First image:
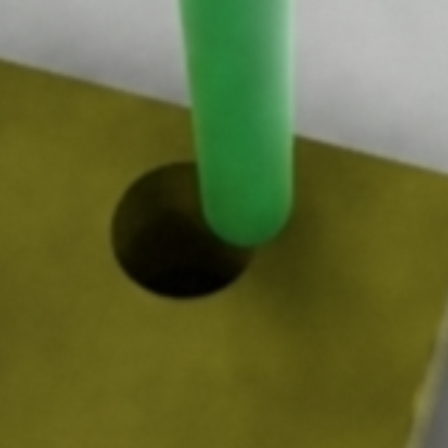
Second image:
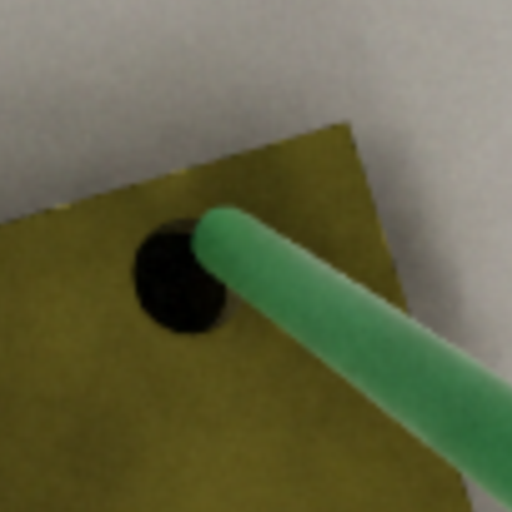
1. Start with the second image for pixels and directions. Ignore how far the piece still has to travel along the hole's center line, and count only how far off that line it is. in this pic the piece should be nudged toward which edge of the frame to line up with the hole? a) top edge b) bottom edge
b
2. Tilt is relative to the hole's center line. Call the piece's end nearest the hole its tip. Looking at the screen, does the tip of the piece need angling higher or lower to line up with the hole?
Lower
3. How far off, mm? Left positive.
-3.7 mm
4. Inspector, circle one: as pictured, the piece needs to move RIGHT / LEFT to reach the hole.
Left
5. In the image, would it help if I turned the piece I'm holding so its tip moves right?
Yes
